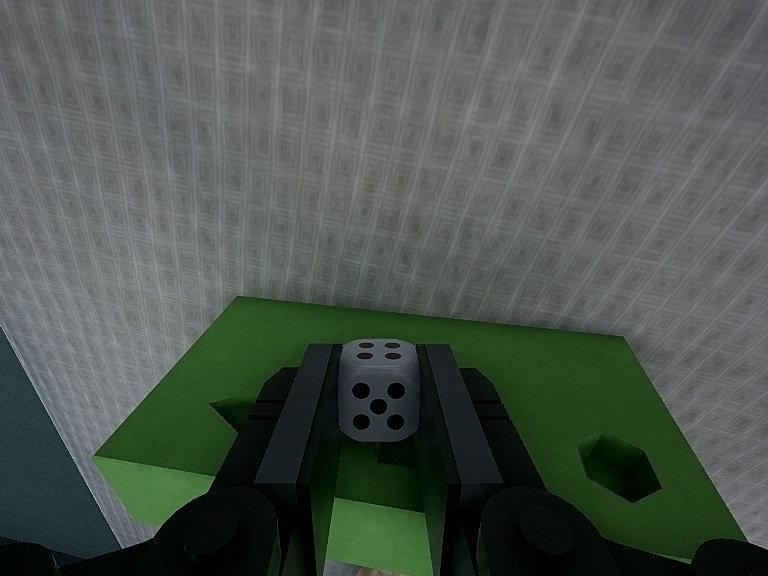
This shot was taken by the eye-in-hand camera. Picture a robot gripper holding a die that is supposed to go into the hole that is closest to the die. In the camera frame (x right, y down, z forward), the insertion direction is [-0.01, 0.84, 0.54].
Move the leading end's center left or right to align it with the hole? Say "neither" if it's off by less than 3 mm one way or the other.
right
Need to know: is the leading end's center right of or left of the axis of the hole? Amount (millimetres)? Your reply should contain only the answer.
8.5 mm left
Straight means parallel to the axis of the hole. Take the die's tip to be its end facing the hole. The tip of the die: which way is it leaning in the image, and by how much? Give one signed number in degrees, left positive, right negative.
-2°
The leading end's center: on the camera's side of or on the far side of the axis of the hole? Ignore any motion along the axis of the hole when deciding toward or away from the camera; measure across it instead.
camera's side
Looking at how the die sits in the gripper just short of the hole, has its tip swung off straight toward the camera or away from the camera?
Its tip has swung 20° toward the camera.
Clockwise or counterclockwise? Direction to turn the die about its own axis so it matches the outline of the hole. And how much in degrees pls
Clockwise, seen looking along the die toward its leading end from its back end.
9° clockwise
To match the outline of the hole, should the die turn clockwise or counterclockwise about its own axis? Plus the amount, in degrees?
9° clockwise
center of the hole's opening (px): (416, 434)
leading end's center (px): (378, 421)
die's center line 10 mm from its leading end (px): (379, 379)
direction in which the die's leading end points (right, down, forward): [-0.01, 0.98, 0.22]
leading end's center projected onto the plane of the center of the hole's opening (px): (378, 433)
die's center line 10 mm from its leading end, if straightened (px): (379, 389)
